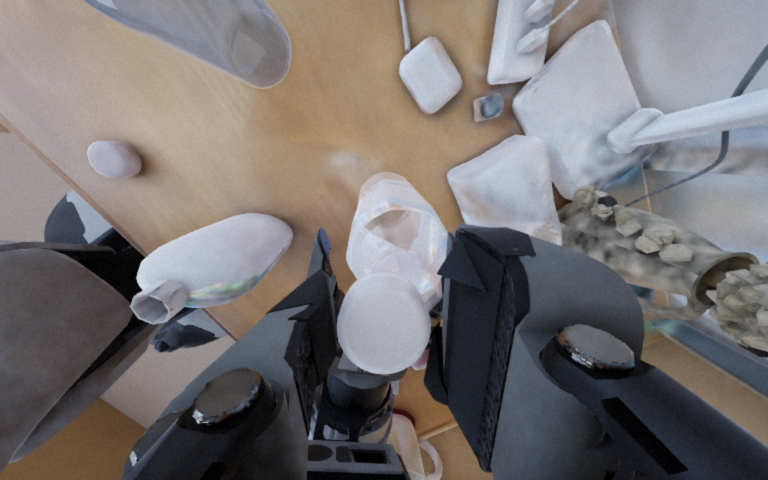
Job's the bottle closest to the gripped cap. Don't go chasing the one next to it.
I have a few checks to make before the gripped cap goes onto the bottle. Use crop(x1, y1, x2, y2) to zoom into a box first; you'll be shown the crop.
crop(280, 220, 510, 450)
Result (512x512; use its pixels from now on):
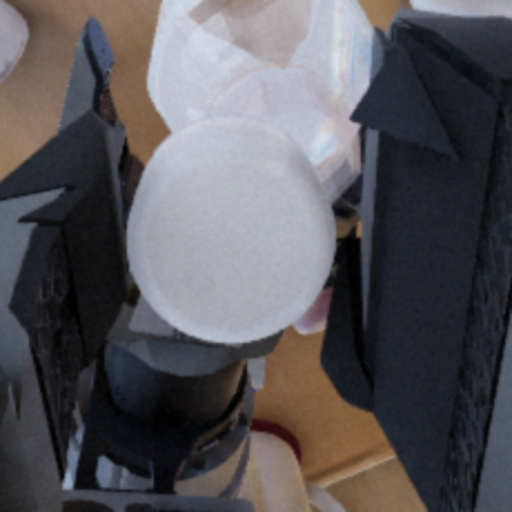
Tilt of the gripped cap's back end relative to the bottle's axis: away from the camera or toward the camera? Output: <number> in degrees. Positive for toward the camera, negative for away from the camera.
18
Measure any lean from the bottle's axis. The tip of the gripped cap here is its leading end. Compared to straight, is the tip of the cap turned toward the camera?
No
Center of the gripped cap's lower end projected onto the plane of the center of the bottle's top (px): [227, 165]
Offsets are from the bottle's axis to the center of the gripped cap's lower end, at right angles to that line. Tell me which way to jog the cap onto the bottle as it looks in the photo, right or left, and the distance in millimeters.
Right, 13.3 millimeters
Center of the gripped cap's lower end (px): [229, 201]
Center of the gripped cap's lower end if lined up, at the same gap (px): [309, 195]
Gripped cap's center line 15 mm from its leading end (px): [231, 238]
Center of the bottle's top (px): [299, 160]
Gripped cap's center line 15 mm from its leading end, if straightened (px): [233, 267]
